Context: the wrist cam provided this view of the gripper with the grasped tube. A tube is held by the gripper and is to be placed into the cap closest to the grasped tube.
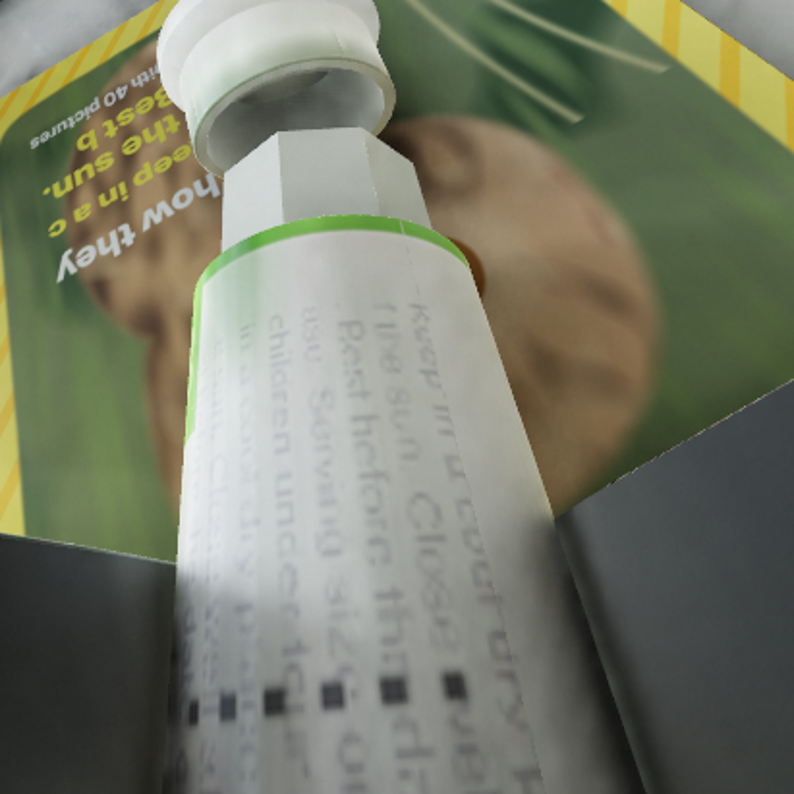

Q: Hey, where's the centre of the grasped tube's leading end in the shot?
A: (318, 193)

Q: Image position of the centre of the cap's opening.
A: (297, 129)

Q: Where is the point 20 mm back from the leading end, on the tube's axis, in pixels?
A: (339, 355)

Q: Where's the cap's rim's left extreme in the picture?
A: (209, 158)

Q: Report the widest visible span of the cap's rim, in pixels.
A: 183

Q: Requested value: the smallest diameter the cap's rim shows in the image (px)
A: 99

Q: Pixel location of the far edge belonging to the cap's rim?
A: (311, 170)

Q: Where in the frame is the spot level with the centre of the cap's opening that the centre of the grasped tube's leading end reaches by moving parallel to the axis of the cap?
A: (293, 120)

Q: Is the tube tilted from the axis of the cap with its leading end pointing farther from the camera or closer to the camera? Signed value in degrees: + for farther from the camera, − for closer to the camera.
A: 13

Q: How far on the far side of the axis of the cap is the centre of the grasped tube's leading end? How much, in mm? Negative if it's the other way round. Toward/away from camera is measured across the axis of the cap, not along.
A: -2.5

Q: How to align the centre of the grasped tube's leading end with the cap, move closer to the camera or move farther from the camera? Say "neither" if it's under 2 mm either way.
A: Farther

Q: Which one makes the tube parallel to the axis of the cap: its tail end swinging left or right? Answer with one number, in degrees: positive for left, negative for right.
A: -9

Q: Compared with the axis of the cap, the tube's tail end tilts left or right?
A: Left
